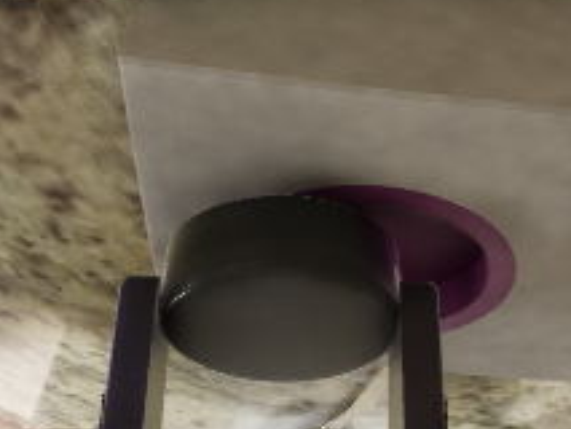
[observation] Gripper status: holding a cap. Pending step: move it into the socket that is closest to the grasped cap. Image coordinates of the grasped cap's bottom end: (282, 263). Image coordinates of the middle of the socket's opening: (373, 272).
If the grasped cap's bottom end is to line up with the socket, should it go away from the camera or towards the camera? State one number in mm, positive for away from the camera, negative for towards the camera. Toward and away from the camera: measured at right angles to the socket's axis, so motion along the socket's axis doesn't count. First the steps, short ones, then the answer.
Leading end at (282, 263), socket at (373, 272)
Gap along the axis ≈ 4.5 mm
Pushed straight in, it lands at (286, 242)
Its miss has a component of 17.0 px towards the camera
Scale that way ≈ 3.03 px/mm
Offset = 17.0 / 3.03 = 5.6 mm
Final answer: +5.6

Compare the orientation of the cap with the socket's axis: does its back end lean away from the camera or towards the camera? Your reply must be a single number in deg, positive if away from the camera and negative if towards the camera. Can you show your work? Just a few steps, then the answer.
Leading end at (282, 263)
10 mm back along its center line: (280, 312)
If it were straight, that would be at (272, 312)
The difference has a component of 0.5 px towards the camera
At about 2.87 px/mm, that's 0.5 / 2.87 = 0.2 mm
Its back end leans asin(0.2 / 10) = 1° that way, so its leading end points away from the camera
Final answer: -1

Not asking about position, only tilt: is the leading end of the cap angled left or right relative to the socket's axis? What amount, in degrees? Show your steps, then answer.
Leading end at (282, 263)
10 mm back along its center line: (280, 312)
If it were straight, that would be at (272, 312)
The difference has a component of 8.8 px right
At about 6.08 px/mm, that's 8.8 / 6.08 = 1.4 mm
Its back end leans asin(1.4 / 10) = 8° that way, so its leading end points left
Final answer: 8° left

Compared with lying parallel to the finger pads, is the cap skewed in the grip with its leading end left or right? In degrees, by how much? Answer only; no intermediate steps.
0°

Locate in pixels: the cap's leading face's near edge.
(287, 193)

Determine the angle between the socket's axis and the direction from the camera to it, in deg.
58

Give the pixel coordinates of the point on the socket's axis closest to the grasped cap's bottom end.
(371, 292)
